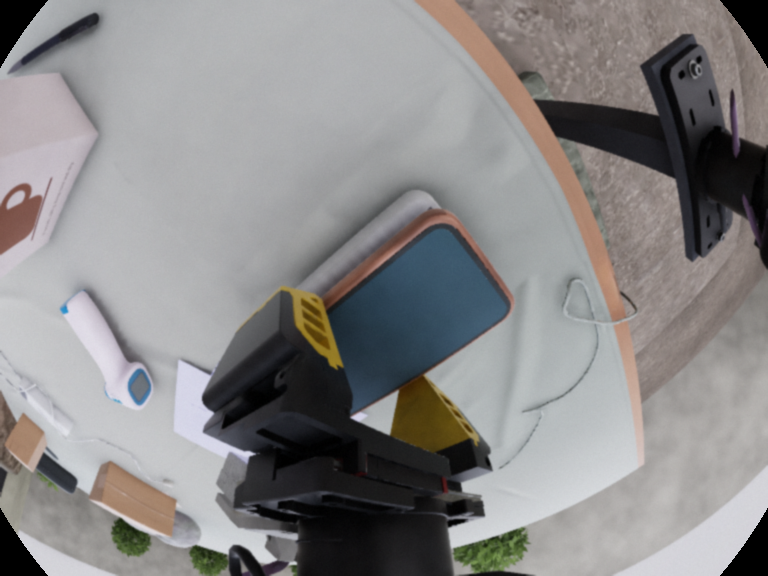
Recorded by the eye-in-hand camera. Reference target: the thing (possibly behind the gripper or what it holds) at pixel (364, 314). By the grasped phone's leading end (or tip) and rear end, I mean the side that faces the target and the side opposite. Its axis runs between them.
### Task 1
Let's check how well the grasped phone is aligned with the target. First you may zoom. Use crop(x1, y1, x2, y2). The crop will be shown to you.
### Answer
crop(200, 160, 580, 540)
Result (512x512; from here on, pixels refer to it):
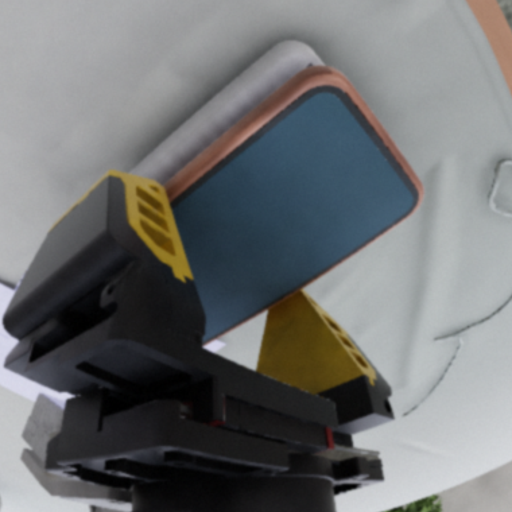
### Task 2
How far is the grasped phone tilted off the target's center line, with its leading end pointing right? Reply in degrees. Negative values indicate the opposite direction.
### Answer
-4
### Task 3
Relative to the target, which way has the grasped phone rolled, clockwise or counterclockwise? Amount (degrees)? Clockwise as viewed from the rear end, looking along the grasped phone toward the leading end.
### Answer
0°
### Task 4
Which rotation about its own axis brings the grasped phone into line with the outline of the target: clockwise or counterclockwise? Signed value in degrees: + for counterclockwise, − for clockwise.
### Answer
0
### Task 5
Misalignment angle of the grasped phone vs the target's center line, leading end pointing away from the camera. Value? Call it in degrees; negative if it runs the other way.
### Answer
-1
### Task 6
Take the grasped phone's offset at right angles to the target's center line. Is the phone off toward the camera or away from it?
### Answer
away
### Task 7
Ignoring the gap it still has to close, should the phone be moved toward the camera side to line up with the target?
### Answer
Yes
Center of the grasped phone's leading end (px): (223, 245)
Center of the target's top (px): (221, 208)
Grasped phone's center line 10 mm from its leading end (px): (224, 262)
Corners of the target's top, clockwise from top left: (75, 246), (303, 52), (389, 161), (169, 308)
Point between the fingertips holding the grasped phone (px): (224, 247)
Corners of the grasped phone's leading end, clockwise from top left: (45, 288), (322, 50), (423, 187), (167, 351)
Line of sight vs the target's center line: 38°
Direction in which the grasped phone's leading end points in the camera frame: [-0.12, -0.56, 0.82]
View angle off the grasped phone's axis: 45°
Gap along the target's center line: 14.8 mm
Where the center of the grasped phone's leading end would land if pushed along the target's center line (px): (222, 223)
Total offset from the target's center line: 8.6 mm
